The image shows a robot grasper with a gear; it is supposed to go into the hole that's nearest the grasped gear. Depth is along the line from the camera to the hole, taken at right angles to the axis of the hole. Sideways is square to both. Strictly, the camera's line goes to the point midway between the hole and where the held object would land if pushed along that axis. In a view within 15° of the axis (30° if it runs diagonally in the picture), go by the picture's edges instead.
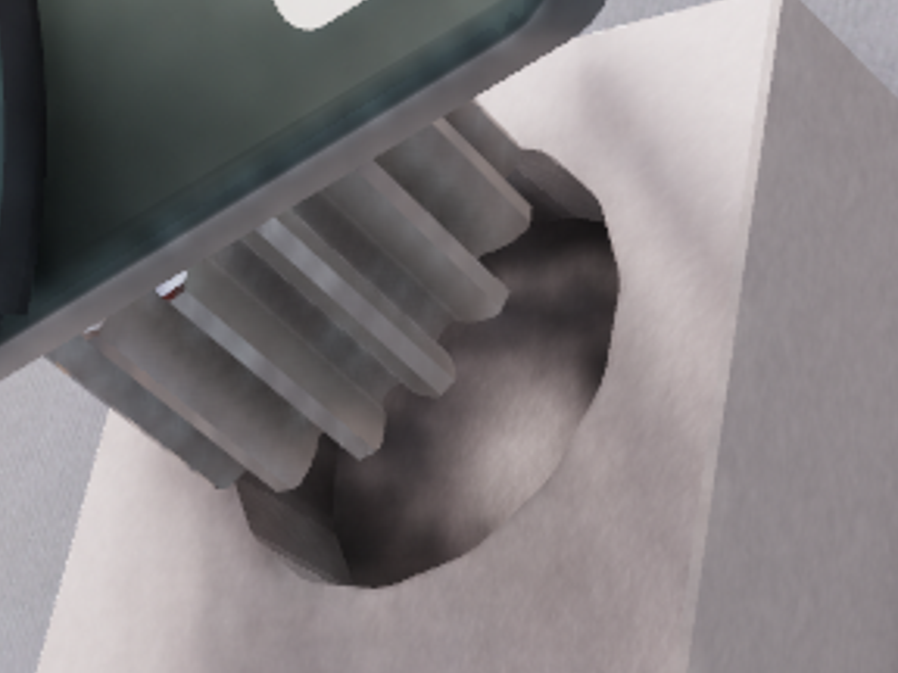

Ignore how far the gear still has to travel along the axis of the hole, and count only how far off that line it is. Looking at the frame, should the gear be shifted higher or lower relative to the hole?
Lower
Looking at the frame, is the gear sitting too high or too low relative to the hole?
Too high
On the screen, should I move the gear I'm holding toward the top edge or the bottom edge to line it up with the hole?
bottom
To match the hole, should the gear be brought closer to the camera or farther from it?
Closer
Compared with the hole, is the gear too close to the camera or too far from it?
Too far
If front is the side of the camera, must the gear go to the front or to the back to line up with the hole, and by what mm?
To the front, 7 mm.
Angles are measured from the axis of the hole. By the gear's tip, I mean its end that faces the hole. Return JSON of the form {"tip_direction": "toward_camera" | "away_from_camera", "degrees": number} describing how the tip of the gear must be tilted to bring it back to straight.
{"tip_direction": "away_from_camera", "degrees": 3}
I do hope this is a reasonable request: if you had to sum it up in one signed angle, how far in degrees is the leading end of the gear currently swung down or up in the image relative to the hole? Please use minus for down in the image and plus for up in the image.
-6°
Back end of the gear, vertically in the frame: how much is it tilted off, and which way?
6°, up
